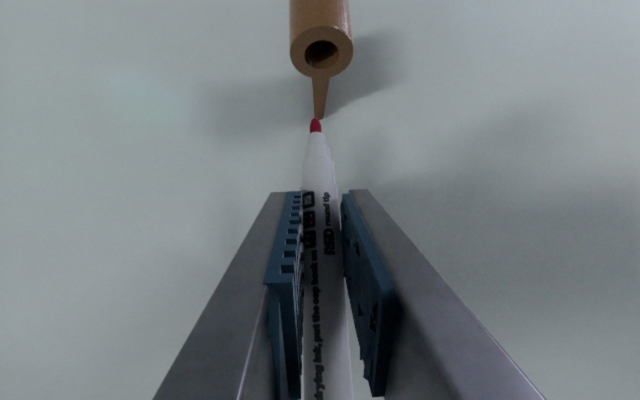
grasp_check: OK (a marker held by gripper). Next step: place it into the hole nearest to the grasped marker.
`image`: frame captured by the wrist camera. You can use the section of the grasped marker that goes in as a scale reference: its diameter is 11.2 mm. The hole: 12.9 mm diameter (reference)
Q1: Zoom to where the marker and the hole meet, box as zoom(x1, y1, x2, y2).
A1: zoom(170, 20, 390, 240)
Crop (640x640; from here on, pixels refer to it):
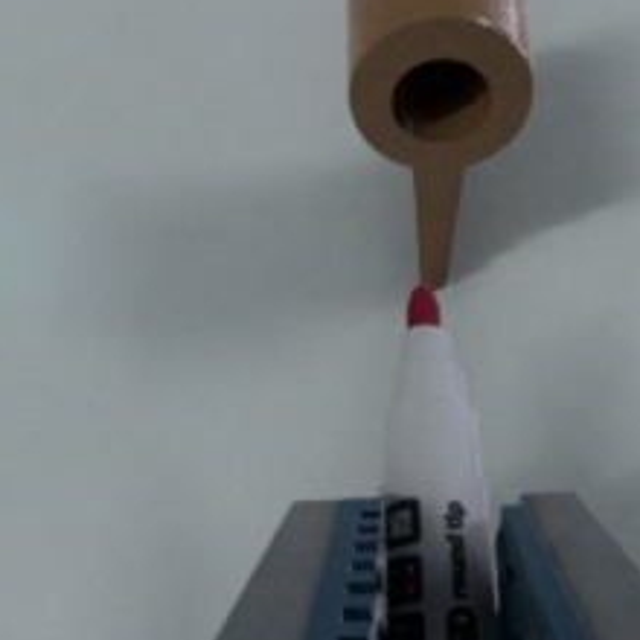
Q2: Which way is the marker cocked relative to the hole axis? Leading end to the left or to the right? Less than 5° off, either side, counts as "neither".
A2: neither
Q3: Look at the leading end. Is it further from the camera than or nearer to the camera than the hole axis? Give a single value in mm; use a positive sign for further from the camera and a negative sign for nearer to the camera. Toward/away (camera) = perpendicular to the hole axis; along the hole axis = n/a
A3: 2.9
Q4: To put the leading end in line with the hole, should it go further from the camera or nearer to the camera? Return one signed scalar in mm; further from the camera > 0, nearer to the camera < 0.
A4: -2.9
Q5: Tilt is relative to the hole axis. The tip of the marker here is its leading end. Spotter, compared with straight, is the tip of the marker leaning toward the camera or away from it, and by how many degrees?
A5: Away from the camera, 3°
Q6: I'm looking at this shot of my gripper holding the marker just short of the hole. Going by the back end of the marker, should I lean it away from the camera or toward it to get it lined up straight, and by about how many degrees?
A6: Away from the camera, 3°
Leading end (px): [422, 286]
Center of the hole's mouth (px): [441, 103]
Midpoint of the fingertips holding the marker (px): [438, 604]
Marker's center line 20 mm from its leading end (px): [429, 434]
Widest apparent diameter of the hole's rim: 101 px
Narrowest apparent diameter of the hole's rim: 83 px
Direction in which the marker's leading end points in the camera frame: [-0.05, -0.95, 0.30]
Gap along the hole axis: 24.4 mm
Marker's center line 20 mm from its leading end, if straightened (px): [428, 437]
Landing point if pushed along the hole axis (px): [414, 123]
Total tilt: 3°
